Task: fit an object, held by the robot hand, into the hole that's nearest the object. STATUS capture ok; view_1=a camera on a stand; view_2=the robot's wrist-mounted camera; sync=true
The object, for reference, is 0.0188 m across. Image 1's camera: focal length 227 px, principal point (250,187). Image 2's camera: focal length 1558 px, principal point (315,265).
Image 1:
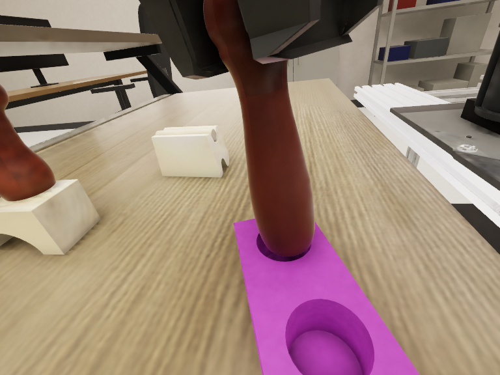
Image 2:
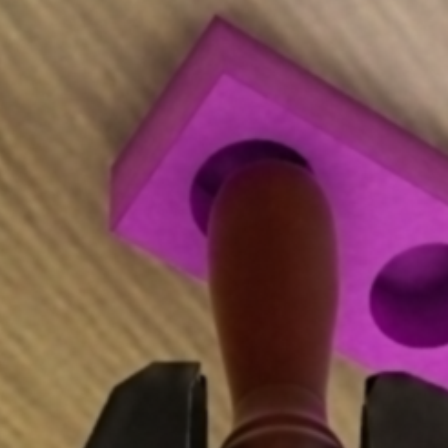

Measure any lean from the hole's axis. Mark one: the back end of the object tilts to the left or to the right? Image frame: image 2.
left
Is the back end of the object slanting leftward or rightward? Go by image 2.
It slants leftward.
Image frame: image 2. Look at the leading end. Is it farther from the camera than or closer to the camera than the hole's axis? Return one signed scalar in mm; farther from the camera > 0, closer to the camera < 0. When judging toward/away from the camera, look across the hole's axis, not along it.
+0.4
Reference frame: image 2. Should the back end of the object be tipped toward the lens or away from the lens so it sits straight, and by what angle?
Toward the lens, 4.2°
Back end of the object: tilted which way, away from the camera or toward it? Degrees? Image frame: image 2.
Away from the camera, 4.2°
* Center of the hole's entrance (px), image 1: (283,239)
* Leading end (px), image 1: (288,238)
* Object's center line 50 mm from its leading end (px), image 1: (261,84)
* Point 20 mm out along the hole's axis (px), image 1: (281,192)
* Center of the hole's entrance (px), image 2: (254,198)
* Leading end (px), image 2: (271,204)
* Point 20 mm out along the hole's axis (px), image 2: (265,265)
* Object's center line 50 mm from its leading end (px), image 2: (280,425)
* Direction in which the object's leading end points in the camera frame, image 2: [-0.05, -0.57, 0.82]
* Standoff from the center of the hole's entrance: 2.0 mm
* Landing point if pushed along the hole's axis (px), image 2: (269,197)
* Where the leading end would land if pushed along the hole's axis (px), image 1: (288,242)
